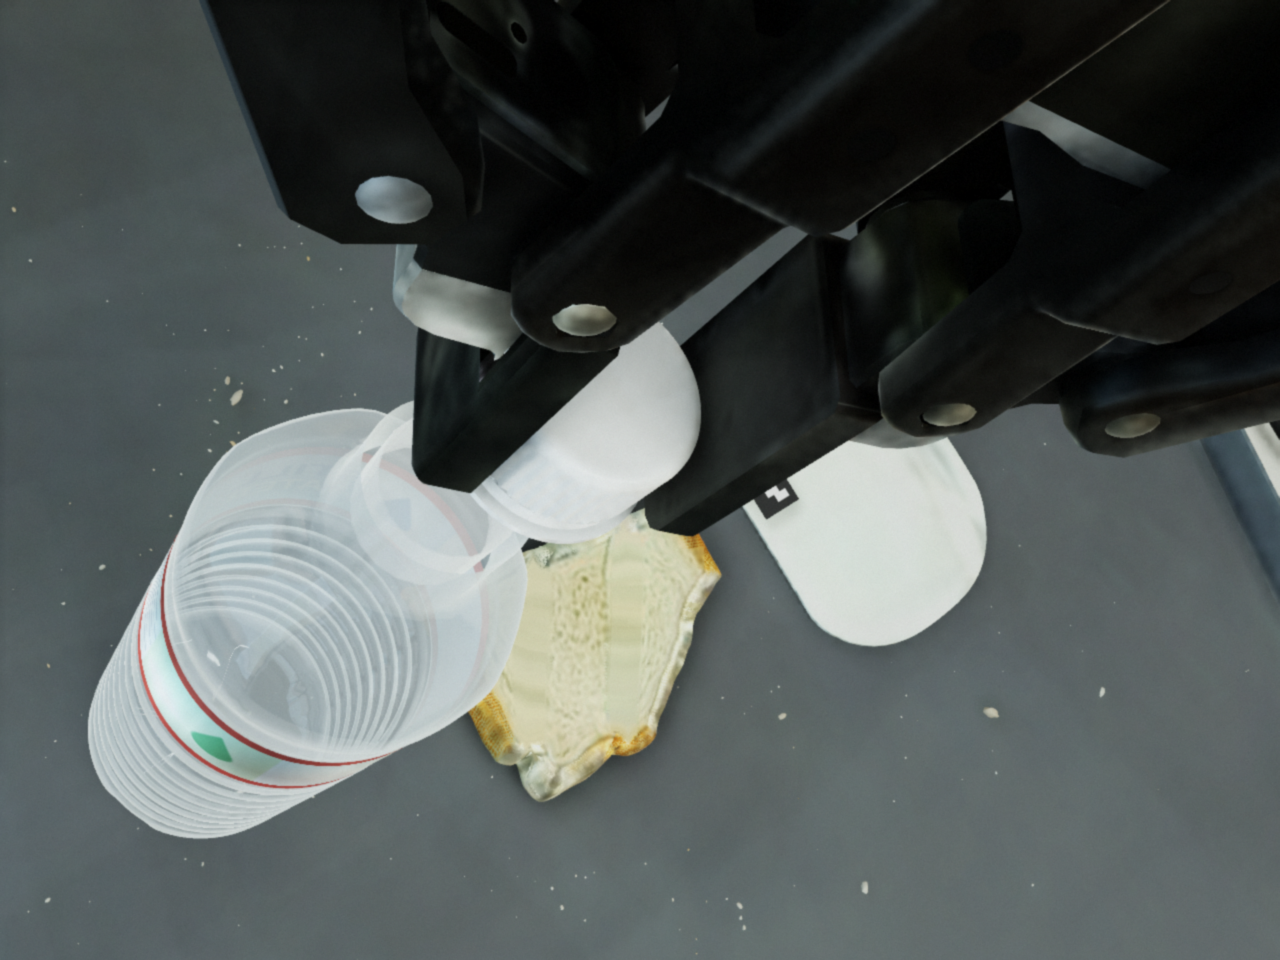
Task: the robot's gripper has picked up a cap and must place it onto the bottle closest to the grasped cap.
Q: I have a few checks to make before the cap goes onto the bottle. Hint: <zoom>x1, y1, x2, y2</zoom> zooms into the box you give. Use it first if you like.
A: <zoom>340, 220, 770, 650</zoom>
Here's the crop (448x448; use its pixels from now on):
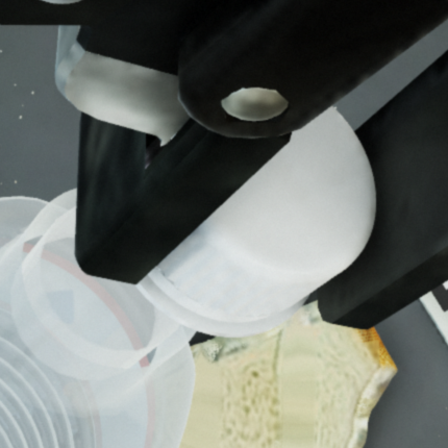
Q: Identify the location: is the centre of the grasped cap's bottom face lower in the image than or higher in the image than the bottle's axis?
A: Lower
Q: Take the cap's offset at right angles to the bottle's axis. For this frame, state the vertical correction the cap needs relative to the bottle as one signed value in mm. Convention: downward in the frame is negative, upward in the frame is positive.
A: +4 mm
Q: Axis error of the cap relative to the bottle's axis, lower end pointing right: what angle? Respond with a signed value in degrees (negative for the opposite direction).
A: -1
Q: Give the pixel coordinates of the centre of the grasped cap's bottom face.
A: [214, 228]
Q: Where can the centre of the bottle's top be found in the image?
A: [118, 274]
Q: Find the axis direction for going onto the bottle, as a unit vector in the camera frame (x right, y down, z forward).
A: [-0.48, 0.35, 0.80]
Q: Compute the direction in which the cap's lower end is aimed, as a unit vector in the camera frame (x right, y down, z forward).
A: [-0.50, 0.36, 0.79]
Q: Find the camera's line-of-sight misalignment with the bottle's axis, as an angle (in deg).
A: 30
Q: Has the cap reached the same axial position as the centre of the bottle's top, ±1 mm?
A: No
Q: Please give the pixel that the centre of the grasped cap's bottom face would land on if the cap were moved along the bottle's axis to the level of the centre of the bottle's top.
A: [129, 306]
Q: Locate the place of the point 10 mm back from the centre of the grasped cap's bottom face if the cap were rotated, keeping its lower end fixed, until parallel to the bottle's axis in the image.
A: [252, 194]
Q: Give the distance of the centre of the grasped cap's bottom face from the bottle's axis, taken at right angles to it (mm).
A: 5
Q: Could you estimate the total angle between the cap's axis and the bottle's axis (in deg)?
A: 2
